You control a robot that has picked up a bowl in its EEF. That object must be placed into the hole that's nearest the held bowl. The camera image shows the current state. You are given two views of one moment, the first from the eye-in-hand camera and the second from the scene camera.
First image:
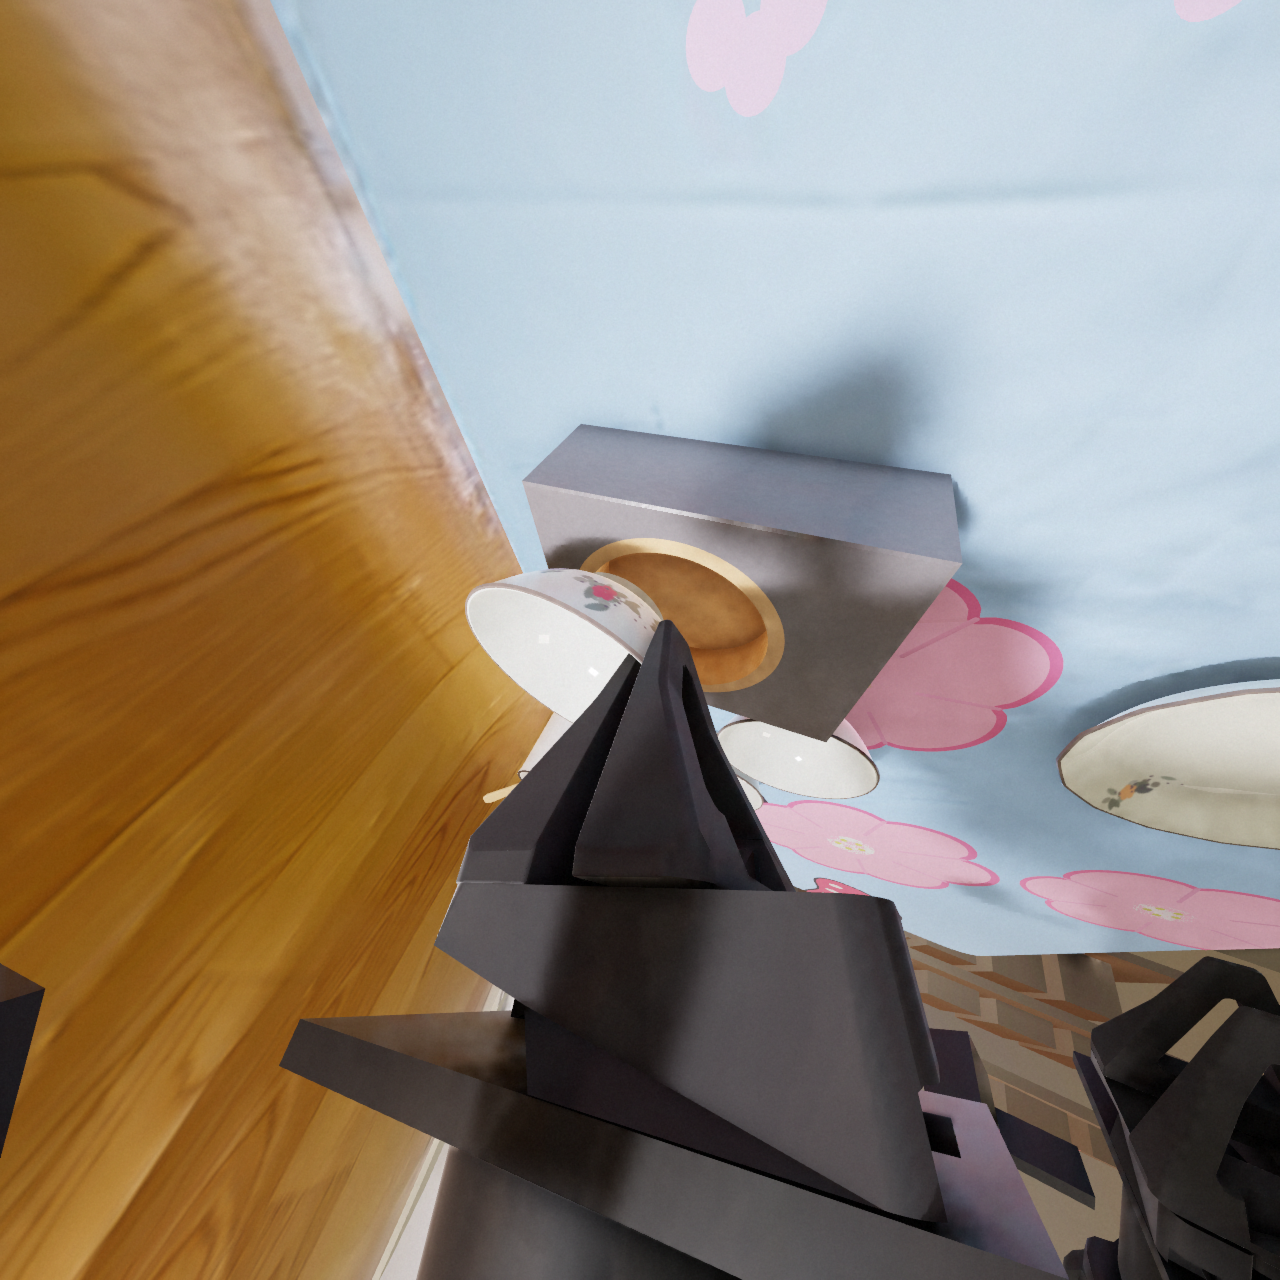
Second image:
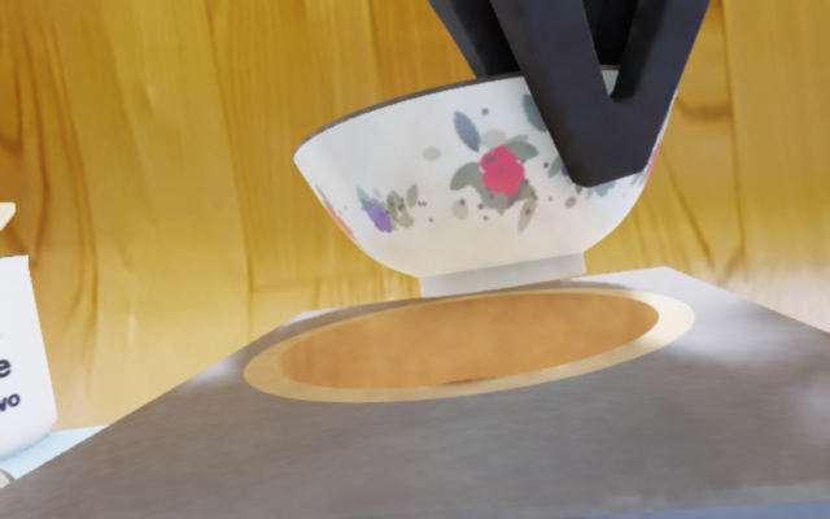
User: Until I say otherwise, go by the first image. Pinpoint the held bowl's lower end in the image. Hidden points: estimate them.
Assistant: x=620, y=610
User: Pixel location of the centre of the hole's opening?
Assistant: x=671, y=628
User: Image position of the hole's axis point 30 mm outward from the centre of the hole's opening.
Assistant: x=646, y=685
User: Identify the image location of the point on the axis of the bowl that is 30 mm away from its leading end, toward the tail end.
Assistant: x=581, y=666
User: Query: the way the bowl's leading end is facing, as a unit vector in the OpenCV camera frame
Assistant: [0.46, -0.73, 0.51]
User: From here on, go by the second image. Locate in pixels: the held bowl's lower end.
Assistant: x=502, y=284
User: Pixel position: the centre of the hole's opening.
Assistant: x=461, y=329
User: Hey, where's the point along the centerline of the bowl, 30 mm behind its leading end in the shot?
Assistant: x=483, y=163
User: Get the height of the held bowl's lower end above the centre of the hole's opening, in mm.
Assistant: 5.6 mm
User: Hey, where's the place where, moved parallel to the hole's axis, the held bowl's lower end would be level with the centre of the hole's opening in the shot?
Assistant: x=505, y=307
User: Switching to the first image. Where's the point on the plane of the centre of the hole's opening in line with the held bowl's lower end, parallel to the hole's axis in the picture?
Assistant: x=625, y=601
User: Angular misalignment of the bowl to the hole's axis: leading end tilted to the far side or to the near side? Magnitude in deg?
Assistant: near side, 3°
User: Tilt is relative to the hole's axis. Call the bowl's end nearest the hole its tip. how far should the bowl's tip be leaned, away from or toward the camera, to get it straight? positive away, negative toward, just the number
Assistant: +3°
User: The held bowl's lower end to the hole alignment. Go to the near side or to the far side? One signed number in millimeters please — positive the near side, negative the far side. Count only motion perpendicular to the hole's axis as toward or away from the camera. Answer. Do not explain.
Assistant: -2.3
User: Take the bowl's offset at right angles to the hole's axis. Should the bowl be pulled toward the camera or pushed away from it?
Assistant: pushed
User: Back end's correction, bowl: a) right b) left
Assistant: a
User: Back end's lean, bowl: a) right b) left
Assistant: b
